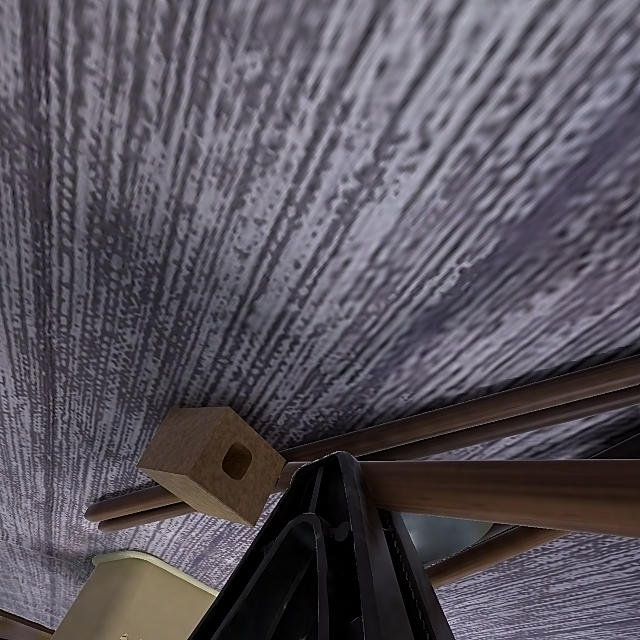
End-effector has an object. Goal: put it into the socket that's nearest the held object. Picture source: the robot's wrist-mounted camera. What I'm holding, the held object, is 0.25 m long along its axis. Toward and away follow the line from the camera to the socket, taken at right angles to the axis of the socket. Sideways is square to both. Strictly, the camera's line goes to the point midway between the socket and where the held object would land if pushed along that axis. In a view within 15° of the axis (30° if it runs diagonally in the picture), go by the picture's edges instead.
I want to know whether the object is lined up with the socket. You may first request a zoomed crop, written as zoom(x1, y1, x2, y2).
zoom(190, 390, 360, 560)
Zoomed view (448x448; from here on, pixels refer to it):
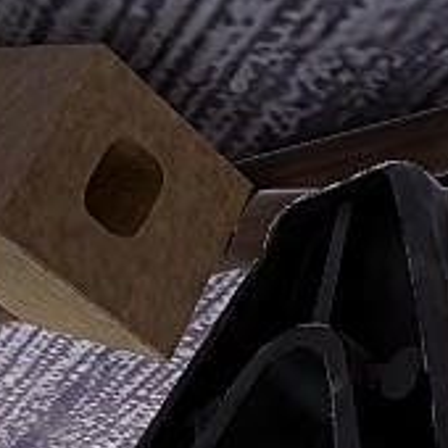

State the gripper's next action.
Swing the object's back end 3.1° down in the image and 8.6° away from the camera, pivoting on its leading end. Move the object 3.0 mm up in the image. Then push it straight in.

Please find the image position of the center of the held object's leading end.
(265, 239)

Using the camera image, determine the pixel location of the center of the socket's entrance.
(125, 186)

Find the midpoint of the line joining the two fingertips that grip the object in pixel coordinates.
(405, 227)

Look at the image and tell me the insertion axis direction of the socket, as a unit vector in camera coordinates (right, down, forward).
[-0.76, 0.17, 0.63]

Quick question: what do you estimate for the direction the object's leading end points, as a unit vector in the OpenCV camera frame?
[-0.66, 0.27, 0.71]

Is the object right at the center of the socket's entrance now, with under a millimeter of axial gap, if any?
No

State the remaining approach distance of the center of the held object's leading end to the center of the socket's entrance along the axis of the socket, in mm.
20.9 mm

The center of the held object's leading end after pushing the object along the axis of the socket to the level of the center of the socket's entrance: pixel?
(117, 218)
